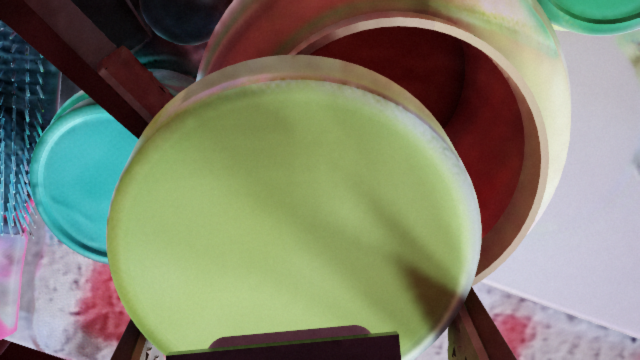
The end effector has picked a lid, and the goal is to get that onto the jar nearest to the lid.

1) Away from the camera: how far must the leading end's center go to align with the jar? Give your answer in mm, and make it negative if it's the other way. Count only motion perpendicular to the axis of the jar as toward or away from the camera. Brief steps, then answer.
Leading end at [295, 223], jar at [393, 174]
Gap along the axis ≈ 10.0 mm
Pushed straight on, it lands at [297, 207]
Its miss has a component of 26.3 px further from the camera
Scale that way ≈ 3.63 px/mm
Offset = 26.3 / 3.63 = 7.2 mm
Answer: -7.2
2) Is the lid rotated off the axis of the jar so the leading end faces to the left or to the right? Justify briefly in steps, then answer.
Leading end at [295, 223]
10 mm back along its center line: [296, 245]
If it were straight, that would be at [293, 241]
The difference has a component of 2.1 px to the right
At about 4.32 px/mm, that's 2.1 / 4.32 = 0.5 mm
Its tail end leans asin(0.5 / 10) = 3° that way, so its leading end points to the left
Answer: Left
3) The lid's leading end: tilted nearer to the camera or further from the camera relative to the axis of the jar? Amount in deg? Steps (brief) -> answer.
Leading end at [295, 223]
10 mm back along its center line: [296, 245]
If it were straight, that would be at [293, 241]
The difference has a component of 4.0 px further from the camera
At about 3.93 px/mm, that's 4.0 / 3.93 = 1.0 mm
Its tail end leans asin(1.0 / 10) = 6° that way, so its leading end points nearer to the camera
Answer: 6° nearer
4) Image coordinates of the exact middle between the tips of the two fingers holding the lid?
[305, 337]
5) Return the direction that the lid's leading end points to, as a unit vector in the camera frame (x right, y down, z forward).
[-0.05, -0.44, 0.90]
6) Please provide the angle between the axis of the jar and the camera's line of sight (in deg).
21
